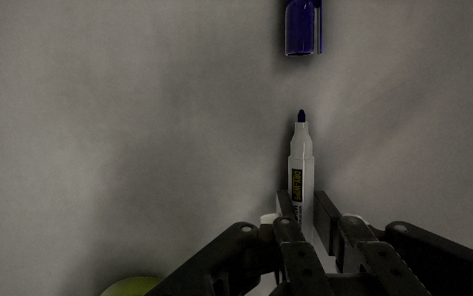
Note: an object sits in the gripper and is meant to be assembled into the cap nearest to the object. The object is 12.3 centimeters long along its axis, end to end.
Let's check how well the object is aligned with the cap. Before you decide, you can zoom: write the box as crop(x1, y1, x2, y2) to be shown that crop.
crop(220, 20, 370, 170)
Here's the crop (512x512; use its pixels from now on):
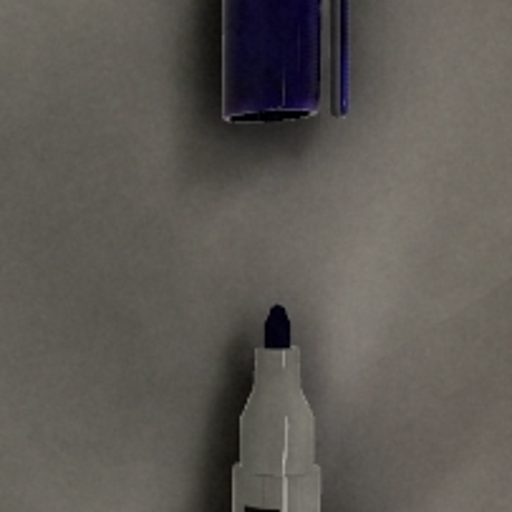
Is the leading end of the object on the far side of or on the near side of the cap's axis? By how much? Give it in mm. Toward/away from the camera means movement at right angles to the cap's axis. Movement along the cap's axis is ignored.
Hard to tell from this view: probably between 11 mm to the near side and 2 mm to the far side. A closer look or another angle would help.
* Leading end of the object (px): (277, 303)
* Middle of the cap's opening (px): (269, 115)
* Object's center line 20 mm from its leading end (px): (276, 419)
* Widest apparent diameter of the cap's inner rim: 83 px
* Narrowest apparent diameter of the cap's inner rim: 11 px
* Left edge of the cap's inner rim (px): (228, 118)
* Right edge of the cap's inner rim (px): (311, 113)
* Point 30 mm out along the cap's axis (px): (266, 300)
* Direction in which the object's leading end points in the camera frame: [-0.04, -0.98, -0.19]
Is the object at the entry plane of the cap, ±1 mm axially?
No
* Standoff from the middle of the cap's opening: 31 mm
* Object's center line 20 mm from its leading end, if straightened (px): (275, 419)
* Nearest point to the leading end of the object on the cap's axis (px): (266, 303)
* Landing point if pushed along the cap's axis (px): (281, 114)
